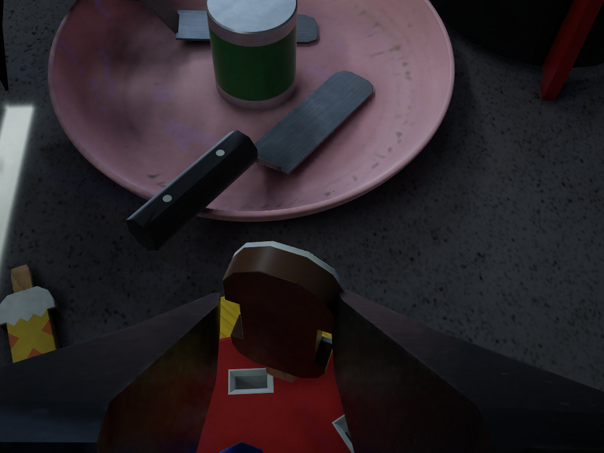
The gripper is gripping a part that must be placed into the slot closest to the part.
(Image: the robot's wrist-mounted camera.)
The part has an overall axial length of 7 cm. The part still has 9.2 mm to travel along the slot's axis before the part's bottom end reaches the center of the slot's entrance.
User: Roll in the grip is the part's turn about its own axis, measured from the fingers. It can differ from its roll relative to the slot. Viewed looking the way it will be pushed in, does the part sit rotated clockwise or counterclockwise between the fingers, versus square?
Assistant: clockwise

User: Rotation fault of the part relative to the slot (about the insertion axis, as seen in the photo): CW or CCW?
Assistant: CW

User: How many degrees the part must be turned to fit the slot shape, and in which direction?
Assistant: 21° counterclockwise

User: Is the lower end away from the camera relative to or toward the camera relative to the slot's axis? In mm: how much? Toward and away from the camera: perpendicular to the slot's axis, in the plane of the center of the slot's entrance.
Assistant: Toward, 3 mm

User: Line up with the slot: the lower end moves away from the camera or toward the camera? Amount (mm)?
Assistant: Away, 3 mm

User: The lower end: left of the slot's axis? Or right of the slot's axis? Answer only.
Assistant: Right

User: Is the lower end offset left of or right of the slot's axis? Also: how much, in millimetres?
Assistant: Right, 9 mm

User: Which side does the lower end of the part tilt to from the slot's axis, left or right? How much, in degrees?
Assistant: Left, 1°

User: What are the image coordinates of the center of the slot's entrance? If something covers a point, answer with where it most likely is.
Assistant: [250, 380]

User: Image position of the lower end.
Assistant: [281, 376]

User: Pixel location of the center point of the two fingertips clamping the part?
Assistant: [276, 304]

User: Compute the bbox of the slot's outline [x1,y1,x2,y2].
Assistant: [231, 371, 270, 391]

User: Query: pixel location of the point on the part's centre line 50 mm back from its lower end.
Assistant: [283, 303]

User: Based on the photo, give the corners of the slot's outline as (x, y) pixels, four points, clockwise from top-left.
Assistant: [231, 372], [269, 371], [270, 389], [231, 391]

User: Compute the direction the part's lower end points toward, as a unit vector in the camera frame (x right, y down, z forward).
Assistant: [-0.04, 0.54, 0.84]

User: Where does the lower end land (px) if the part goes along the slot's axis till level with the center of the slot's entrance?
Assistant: [281, 386]
